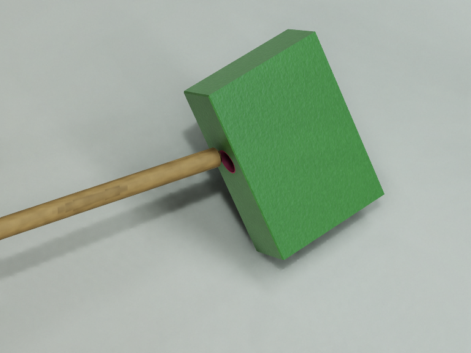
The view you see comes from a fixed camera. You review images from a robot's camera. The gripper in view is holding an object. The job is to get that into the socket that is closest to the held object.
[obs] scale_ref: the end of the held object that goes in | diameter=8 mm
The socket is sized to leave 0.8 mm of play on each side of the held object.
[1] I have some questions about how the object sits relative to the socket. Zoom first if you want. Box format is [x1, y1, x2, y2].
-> [150, 110, 250, 210]
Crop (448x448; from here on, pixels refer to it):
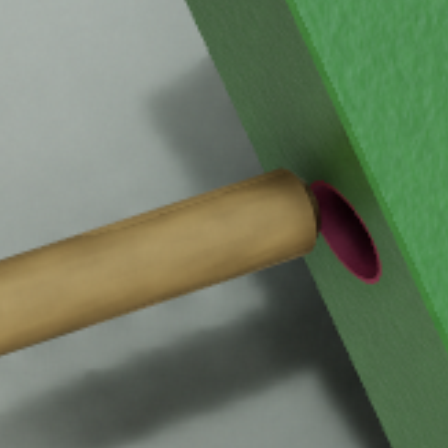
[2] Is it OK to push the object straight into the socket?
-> Not yet. Swing the object's tail end 12° down in the image and 5° away from the camera, pivoting on its leading end. Shift the object 3.7 mm down in the image and 1.2 mm toward the camera. Then slide it straight in.
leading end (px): (304, 207)
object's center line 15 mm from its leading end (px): (156, 256)
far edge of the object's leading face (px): (288, 216)
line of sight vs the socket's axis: 69°
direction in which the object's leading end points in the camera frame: [0.86, -0.29, 0.43]
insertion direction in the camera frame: [0.79, -0.50, 0.35]
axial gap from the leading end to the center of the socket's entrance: 1.5 mm
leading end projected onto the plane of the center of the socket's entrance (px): (318, 198)
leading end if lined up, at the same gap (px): (331, 240)
